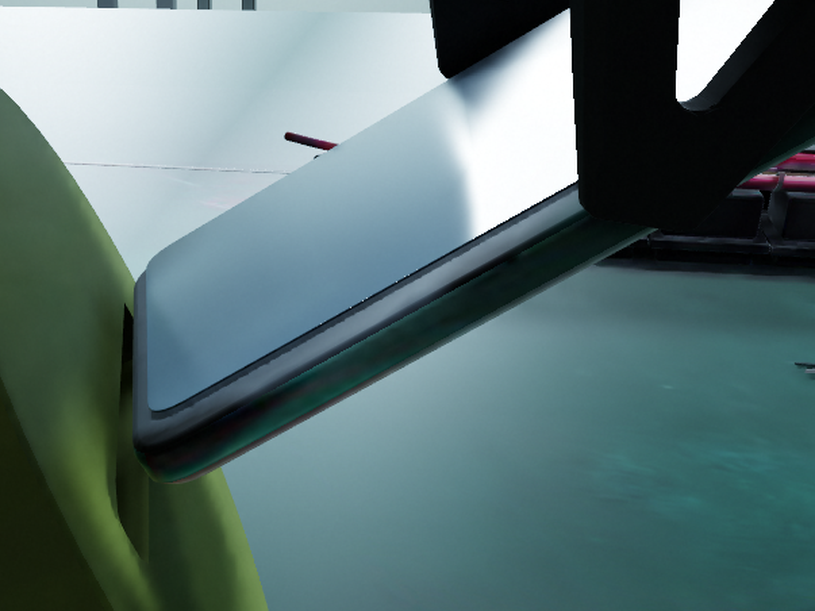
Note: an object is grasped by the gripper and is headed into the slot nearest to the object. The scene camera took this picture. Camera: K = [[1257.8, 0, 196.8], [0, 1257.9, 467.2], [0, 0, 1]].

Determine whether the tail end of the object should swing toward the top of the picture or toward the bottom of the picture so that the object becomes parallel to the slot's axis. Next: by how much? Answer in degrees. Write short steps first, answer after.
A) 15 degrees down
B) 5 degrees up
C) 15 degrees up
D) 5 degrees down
Leading end at (139, 371)
50 mm back along its center line: (415, 214)
If it were straight, that would be at (428, 240)
The difference has a component of 28.7 px toward the top of the picture
At about 6.51 px/mm, that's 28.7 / 6.51 = 4.4 mm
Its tail end leans asin(4.4 / 50) = 5° that way, so its leading end points toward the bottom of the picture
So: D
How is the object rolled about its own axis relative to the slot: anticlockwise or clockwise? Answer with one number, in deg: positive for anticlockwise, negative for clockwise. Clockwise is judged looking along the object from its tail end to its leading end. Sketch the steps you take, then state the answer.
Across its leading end, its midline runs from (128, 354) to (151, 387)
Matched to the slot, that would run from (128, 354) to (151, 387)
So it's rolled about 0°
So: 0
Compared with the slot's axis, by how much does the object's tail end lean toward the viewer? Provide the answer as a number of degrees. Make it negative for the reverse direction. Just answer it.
+2
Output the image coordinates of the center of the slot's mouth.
(134, 415)
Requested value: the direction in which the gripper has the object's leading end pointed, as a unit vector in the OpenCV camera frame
[-0.86, 0.47, 0.21]
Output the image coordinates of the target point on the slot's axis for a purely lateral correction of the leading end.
(157, 405)
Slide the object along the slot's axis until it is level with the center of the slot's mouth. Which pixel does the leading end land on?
(116, 382)
